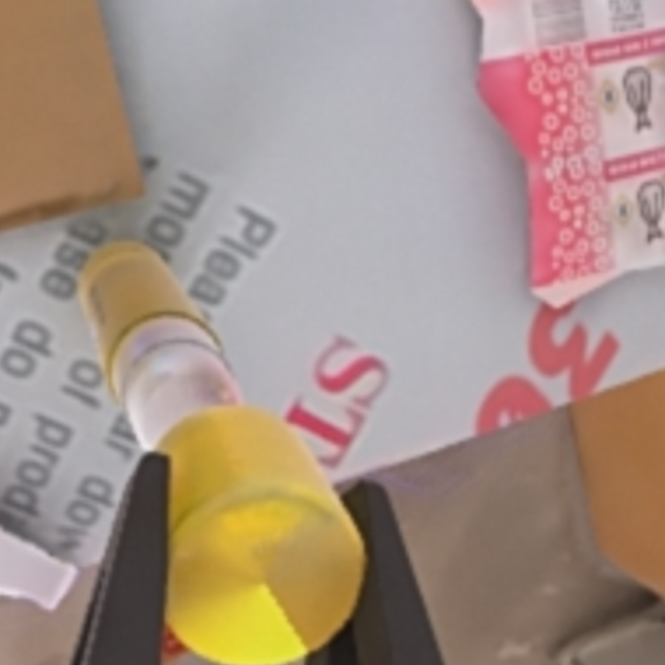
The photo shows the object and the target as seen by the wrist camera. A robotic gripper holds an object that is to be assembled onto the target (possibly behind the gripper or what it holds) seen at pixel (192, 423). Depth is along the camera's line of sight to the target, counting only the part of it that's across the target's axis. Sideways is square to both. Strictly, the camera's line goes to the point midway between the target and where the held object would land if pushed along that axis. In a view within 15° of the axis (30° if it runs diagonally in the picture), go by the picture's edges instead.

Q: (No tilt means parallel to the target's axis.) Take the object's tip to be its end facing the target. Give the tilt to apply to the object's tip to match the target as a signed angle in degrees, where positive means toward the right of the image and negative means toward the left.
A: -3°

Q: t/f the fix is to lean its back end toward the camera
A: false

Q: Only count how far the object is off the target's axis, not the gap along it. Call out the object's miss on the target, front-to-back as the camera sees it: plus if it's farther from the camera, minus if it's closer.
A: -4 mm

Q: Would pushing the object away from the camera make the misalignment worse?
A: No

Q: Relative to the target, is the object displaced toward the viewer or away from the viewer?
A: Toward the viewer
